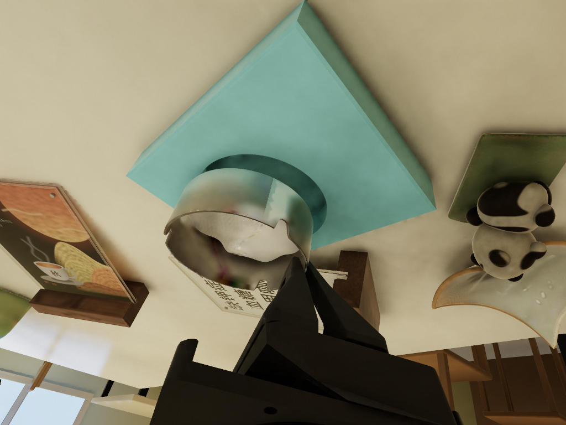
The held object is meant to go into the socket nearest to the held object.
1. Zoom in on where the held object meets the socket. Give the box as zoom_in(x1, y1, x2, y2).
zoom_in(100, 50, 410, 360)
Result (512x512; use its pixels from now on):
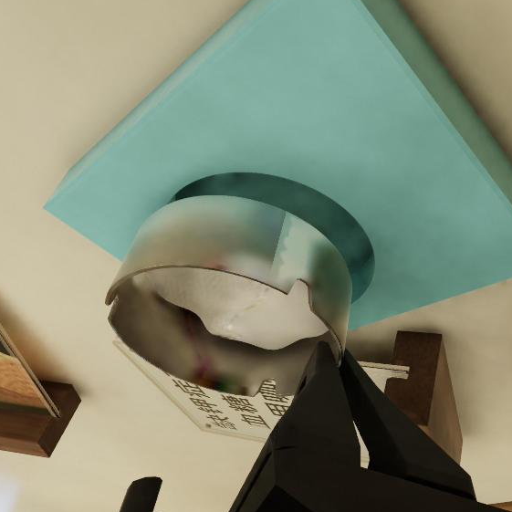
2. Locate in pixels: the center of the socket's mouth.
[266, 256]
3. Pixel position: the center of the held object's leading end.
[244, 273]
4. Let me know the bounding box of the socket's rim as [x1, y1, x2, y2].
[160, 172, 374, 318]
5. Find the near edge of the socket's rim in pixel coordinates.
[290, 179]
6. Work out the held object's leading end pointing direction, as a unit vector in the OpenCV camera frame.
[0.17, -0.77, 0.62]
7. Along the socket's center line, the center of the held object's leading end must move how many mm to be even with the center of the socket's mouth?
11 mm
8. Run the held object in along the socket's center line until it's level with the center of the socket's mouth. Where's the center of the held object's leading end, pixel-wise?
[251, 252]
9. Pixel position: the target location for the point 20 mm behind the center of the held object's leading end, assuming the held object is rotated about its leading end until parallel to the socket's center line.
[230, 317]
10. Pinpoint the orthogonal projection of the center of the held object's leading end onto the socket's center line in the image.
[260, 278]
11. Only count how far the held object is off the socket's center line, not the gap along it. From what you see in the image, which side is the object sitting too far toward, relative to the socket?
The left
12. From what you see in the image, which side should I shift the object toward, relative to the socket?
The right
